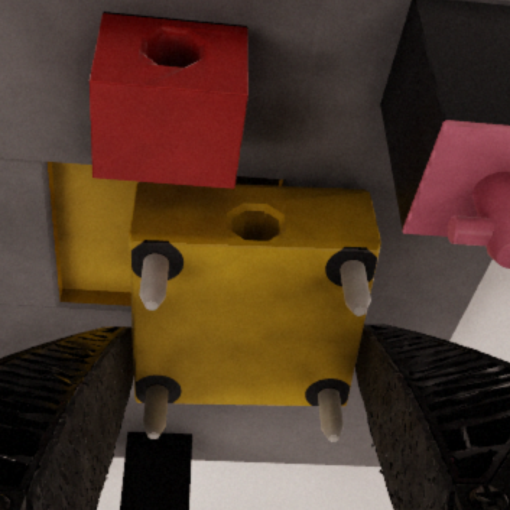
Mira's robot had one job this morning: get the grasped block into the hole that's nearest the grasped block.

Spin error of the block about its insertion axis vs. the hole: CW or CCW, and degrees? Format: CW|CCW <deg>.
CCW 3
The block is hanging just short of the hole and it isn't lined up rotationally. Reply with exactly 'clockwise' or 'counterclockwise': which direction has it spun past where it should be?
counterclockwise
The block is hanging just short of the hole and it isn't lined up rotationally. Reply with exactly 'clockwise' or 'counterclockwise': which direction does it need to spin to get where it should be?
clockwise
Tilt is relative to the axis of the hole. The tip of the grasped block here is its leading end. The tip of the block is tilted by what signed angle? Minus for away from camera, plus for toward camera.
-9°
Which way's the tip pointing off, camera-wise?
Away from the camera.
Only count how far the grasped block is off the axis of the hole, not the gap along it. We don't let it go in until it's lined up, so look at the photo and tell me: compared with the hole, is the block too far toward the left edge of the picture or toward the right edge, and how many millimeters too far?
Toward the right edge, 18 mm
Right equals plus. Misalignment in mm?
18 mm
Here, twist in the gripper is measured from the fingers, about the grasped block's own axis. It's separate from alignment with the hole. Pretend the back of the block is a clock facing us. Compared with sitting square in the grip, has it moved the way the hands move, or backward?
It has moved the way the hands move, 4°.
